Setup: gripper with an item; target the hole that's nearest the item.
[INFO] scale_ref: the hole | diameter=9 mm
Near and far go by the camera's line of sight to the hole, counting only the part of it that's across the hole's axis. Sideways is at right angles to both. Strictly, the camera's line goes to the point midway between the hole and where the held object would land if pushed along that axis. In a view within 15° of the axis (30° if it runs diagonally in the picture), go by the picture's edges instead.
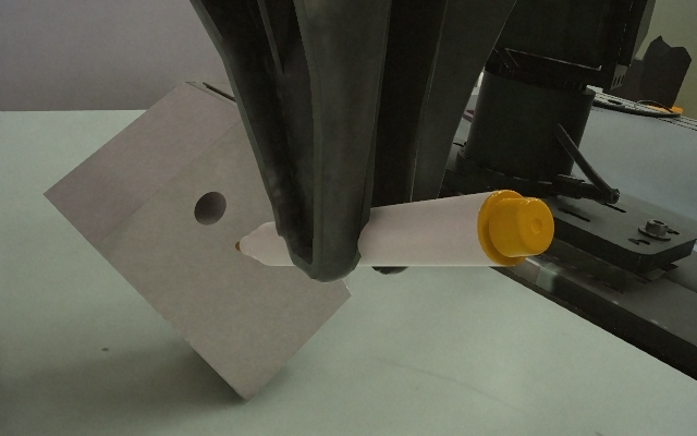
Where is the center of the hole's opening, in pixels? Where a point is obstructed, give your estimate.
(210, 208)
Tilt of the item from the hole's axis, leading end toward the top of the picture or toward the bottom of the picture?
down
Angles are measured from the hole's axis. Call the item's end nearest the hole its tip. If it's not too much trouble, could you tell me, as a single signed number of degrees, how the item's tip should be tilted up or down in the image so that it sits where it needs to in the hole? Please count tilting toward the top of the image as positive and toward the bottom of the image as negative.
+15°
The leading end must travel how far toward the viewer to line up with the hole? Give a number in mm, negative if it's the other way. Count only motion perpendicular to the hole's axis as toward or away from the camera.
-0.3
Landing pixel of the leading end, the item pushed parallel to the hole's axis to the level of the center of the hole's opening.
(201, 218)
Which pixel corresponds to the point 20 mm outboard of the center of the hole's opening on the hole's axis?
(255, 241)
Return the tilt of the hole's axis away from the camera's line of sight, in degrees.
39
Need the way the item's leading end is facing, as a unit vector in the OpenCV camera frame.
[-0.53, 0.06, 0.85]
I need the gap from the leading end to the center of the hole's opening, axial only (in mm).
16.8
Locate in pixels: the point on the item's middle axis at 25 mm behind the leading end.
(288, 242)
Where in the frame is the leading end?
(238, 246)
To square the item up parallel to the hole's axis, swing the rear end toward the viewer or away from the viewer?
away
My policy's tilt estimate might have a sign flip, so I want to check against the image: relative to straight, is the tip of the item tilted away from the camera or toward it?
The tip is tilted away from the camera.
